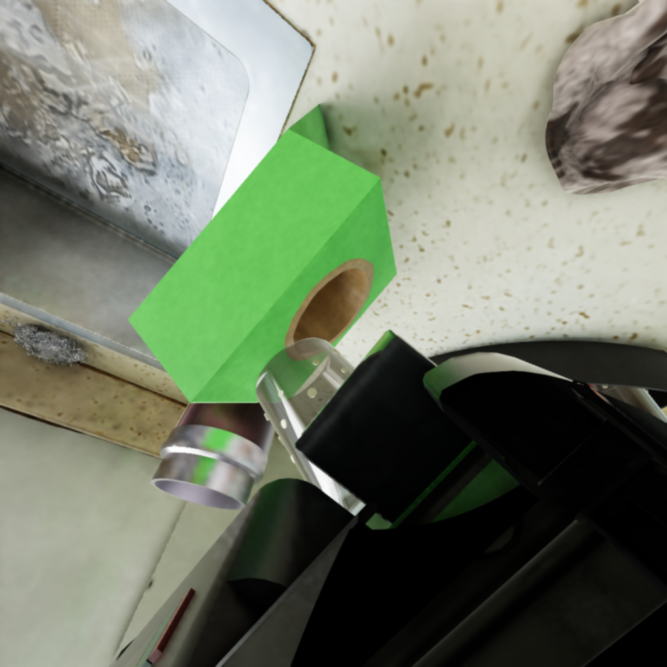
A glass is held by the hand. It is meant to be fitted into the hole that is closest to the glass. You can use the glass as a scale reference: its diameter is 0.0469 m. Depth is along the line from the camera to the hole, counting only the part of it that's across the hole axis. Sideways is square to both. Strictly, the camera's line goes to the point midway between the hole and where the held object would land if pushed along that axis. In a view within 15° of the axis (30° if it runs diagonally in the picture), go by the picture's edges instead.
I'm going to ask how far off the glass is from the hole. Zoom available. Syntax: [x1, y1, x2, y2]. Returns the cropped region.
[100, 180, 440, 520]
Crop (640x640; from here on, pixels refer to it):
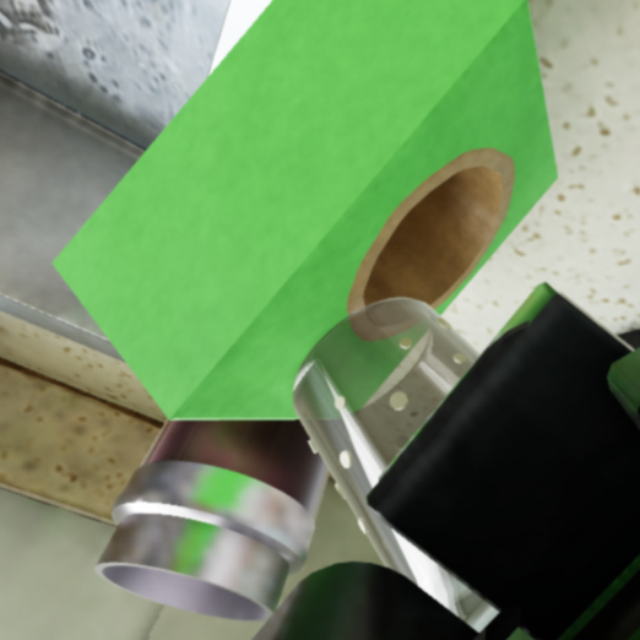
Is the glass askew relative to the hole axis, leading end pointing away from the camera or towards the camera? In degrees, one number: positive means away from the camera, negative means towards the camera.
+11
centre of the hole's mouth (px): (438, 251)
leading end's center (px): (367, 360)
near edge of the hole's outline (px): (411, 209)
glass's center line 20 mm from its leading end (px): (411, 416)
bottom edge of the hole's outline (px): (371, 324)
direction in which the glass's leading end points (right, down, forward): [-0.60, -0.59, 0.53]
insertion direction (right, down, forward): [-0.71, -0.61, 0.36]
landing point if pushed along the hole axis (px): (356, 350)
